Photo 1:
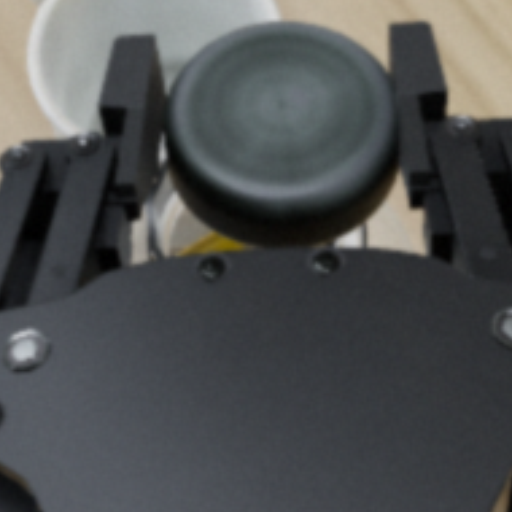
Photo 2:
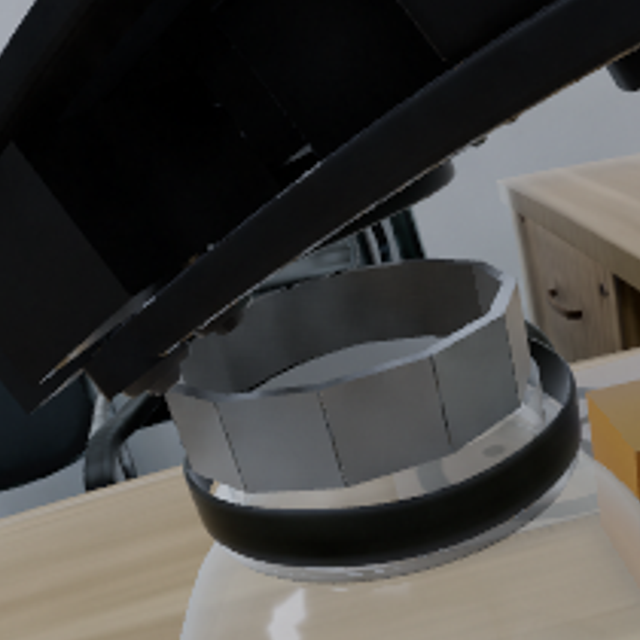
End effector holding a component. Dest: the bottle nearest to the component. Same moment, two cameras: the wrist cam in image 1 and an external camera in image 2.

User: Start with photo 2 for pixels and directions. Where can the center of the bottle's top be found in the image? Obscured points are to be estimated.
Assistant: (333, 316)
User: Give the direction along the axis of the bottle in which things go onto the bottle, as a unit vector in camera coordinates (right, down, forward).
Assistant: [0.23, 0.82, 0.53]
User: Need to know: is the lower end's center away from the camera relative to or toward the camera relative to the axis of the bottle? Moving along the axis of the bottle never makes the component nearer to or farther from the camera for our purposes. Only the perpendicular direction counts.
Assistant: Away
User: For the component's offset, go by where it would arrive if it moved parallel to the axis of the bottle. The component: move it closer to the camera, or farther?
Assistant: Closer
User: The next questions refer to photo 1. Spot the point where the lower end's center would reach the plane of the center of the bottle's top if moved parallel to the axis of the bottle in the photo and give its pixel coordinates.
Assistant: (284, 160)
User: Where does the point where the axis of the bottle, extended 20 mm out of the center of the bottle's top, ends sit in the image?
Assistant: (238, 166)
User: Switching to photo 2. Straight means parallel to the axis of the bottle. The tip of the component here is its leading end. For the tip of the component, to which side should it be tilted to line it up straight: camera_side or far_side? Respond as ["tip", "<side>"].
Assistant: ["tip", "far_side"]
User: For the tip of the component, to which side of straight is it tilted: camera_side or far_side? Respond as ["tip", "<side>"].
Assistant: ["tip", "camera_side"]
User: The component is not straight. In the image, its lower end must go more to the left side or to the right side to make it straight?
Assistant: left
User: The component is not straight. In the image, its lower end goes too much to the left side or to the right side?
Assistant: right
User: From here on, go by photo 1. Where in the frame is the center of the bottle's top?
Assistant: (244, 210)
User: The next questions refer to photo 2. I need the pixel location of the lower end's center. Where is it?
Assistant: (274, 247)
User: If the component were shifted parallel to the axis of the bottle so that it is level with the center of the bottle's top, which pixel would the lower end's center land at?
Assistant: (289, 298)
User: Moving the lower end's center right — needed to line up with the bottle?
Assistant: Yes
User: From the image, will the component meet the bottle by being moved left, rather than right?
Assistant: No
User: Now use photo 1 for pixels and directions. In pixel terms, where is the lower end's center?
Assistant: (283, 147)
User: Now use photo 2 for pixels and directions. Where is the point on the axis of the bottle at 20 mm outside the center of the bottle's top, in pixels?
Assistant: (279, 116)
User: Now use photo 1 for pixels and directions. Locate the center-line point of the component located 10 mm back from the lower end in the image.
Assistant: (282, 114)
